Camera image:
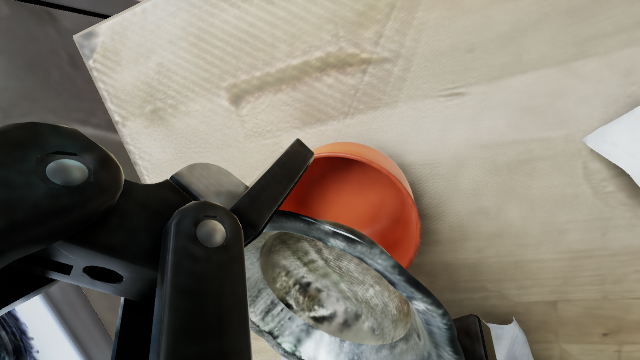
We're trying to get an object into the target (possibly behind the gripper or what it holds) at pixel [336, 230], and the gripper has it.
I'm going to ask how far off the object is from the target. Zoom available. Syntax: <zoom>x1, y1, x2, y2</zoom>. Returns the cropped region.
<zoom>240, 60, 530, 350</zoom>
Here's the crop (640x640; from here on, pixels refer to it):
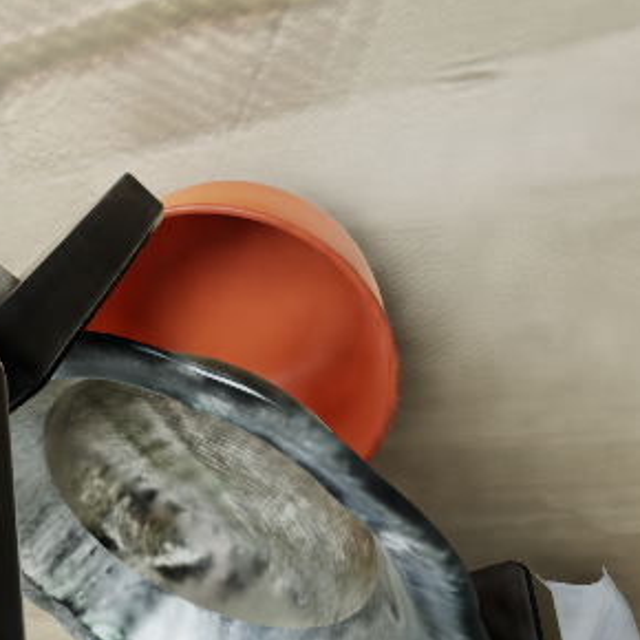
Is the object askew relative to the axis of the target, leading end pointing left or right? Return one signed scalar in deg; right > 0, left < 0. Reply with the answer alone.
8
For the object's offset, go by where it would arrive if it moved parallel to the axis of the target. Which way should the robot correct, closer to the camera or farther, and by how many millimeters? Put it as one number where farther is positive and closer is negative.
-3.9 mm
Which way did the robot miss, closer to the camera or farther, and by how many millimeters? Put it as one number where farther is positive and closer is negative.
+3.9 mm
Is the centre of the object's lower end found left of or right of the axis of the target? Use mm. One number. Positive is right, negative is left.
6.4
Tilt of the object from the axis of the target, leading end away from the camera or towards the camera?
towards
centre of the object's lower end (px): x=225, y=440
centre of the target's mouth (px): x=211, y=377
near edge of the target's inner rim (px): x=258, y=220
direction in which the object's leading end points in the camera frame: [0.41, -0.51, 0.75]
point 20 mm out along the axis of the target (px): x=191, y=433
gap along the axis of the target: 13.5 mm
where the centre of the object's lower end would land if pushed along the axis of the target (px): x=236, y=401
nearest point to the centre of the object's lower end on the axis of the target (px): x=198, y=413
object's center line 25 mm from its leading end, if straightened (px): x=199, y=538
